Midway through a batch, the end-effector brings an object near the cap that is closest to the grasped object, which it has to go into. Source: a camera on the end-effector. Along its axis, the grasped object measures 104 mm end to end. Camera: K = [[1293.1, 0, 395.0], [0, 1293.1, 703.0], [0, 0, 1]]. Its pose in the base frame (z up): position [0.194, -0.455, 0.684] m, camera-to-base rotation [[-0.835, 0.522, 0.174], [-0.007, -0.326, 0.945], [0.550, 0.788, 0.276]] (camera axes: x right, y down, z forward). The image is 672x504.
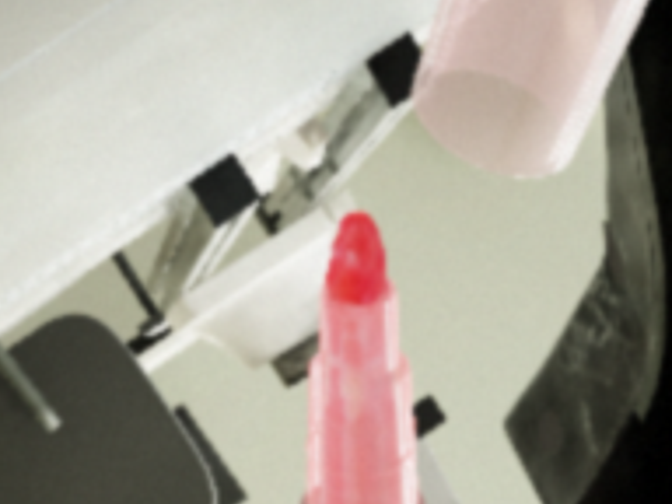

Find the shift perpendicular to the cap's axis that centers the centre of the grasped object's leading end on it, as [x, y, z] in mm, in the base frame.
[-6.2, 3.3, 4.2]
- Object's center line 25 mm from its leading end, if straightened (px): [287, 435]
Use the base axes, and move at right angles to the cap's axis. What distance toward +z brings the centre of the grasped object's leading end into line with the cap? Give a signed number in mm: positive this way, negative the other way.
4.2
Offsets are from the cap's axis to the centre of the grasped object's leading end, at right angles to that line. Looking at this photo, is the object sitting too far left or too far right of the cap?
It's sitting too far left.
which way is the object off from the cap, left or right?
left
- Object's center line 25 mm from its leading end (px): [363, 492]
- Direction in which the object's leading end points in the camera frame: [0.00, -0.73, -0.69]
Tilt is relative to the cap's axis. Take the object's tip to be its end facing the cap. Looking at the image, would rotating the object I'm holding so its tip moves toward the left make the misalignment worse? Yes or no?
Yes
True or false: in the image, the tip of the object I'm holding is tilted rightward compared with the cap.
False
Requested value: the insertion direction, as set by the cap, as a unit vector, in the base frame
[-0.64, -0.61, -0.46]
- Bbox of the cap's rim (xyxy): [423, 69, 563, 170]
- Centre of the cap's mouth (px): [494, 118]
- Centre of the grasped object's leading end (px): [358, 212]
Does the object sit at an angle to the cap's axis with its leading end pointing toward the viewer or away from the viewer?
Away
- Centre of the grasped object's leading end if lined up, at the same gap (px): [456, 214]
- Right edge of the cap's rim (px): [563, 148]
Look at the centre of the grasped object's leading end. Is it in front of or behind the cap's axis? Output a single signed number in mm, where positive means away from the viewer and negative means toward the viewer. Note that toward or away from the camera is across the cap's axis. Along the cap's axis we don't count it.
-4.3
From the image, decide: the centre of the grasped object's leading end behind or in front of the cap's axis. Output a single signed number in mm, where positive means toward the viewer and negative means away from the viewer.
4.3
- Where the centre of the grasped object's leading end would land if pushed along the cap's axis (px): [390, 113]
